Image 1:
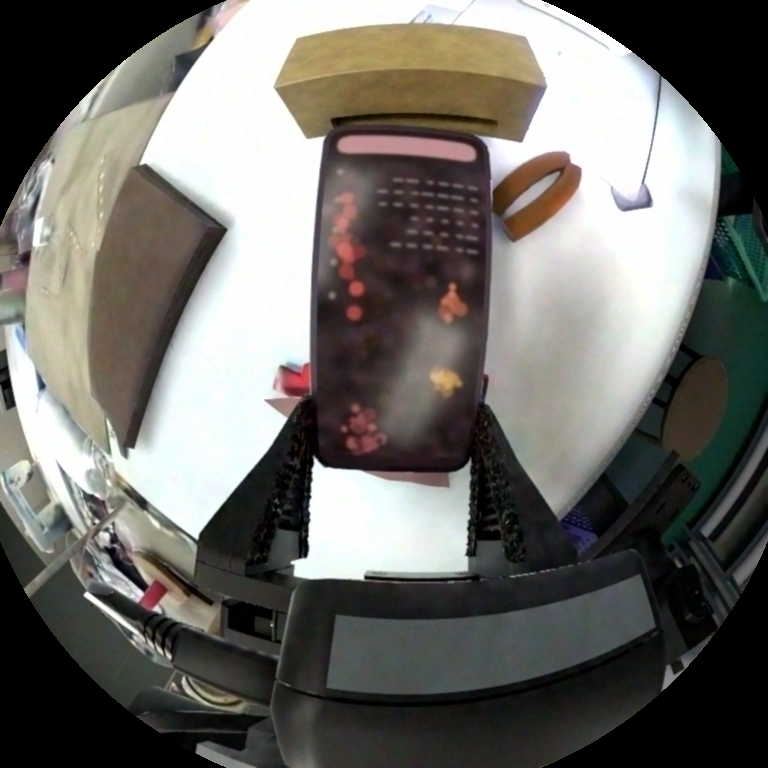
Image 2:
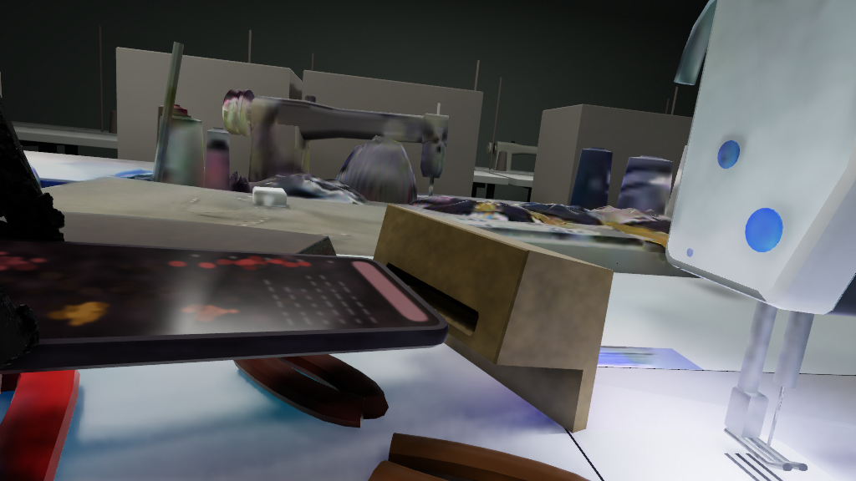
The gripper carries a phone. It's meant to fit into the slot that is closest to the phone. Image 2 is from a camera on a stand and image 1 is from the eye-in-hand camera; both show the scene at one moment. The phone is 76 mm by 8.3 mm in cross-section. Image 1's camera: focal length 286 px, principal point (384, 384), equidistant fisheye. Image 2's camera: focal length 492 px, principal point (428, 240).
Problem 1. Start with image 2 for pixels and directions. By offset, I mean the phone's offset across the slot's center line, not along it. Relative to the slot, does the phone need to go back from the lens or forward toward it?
Forward toward the lens, 3.2 mm.

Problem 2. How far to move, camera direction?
3.2 mm toward the camera.

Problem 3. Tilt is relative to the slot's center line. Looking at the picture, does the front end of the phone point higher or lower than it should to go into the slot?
higher

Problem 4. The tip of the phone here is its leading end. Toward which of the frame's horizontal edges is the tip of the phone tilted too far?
Toward the top edge

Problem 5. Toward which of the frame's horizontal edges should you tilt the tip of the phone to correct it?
Toward the bottom edge

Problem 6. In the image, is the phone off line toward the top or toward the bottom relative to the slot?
Toward the bottom

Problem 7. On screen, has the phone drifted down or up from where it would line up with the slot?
Down

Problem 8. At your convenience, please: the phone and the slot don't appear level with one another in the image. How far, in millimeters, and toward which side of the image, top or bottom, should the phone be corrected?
Toward the top, 1.7 mm

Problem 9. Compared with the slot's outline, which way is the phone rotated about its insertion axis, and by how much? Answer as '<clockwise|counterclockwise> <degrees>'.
clockwise 7

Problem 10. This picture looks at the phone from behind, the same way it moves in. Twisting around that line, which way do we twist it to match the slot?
Counterclockwise.

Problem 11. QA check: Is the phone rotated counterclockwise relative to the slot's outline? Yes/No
No
